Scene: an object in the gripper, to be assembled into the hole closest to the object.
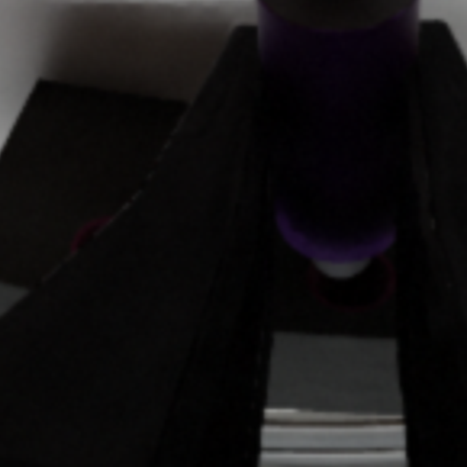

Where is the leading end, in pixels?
(341, 262)

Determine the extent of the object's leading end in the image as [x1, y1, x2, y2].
[316, 243, 366, 282]

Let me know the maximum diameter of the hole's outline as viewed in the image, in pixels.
76 px

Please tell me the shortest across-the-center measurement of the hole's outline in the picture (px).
59 px

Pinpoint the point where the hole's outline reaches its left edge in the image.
(313, 273)

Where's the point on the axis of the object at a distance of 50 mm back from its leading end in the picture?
(338, 31)

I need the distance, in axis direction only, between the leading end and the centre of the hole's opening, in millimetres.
4.6 mm

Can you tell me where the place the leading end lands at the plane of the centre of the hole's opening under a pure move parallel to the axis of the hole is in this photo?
(339, 277)

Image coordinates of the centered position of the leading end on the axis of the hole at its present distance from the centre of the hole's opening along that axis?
(353, 262)

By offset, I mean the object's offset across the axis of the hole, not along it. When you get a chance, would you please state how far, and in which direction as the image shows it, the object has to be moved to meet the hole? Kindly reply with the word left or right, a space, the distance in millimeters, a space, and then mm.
right 1.8 mm

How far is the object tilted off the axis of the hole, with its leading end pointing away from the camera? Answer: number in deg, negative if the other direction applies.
1

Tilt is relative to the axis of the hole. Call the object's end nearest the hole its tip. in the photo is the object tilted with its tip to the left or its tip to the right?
right

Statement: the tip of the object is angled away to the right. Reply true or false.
true

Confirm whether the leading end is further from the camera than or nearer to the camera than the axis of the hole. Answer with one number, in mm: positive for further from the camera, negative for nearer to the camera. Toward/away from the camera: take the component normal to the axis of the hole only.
-0.2
